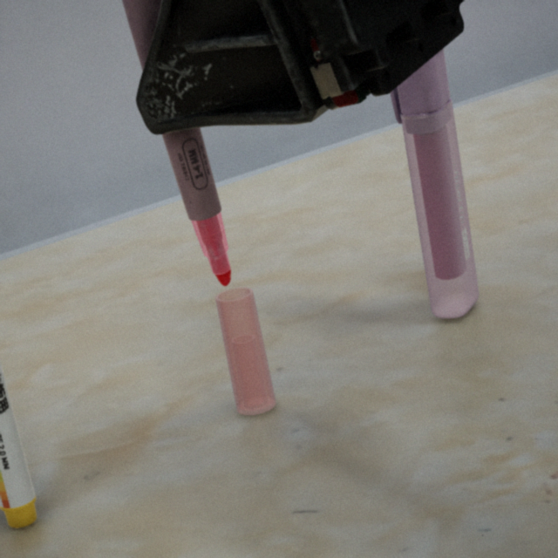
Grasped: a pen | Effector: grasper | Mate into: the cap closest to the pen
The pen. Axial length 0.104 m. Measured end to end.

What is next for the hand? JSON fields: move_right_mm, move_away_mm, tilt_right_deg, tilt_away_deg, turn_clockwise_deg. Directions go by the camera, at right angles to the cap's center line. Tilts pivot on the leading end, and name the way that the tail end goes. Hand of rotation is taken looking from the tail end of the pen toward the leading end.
{"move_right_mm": 1.9, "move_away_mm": 0.8, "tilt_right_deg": 4, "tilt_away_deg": 6, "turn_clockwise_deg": 0}
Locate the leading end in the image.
(226, 285)
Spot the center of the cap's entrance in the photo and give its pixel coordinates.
(234, 294)
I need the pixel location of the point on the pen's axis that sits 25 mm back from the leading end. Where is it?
(206, 216)
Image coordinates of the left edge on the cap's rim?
(217, 297)
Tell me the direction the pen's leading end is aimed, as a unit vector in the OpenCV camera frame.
[0.24, 0.88, 0.41]
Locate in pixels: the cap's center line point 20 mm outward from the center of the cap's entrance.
(222, 236)
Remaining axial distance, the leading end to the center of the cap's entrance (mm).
4 mm
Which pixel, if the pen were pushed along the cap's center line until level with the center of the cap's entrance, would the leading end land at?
(228, 296)
